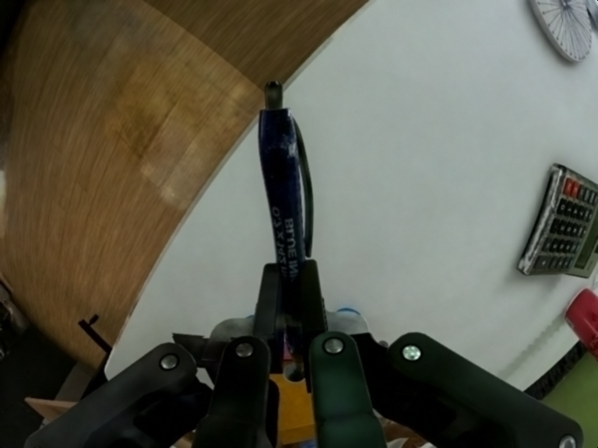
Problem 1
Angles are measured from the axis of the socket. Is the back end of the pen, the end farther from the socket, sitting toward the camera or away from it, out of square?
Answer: Toward the camera
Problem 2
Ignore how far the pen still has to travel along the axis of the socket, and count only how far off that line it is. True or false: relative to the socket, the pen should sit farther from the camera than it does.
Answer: True
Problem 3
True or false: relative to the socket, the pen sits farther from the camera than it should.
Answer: False
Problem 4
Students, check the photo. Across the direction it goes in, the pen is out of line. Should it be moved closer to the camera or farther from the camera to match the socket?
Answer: Farther
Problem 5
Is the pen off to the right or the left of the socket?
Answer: It's off to the right.
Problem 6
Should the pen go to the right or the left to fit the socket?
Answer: It should go to the left.
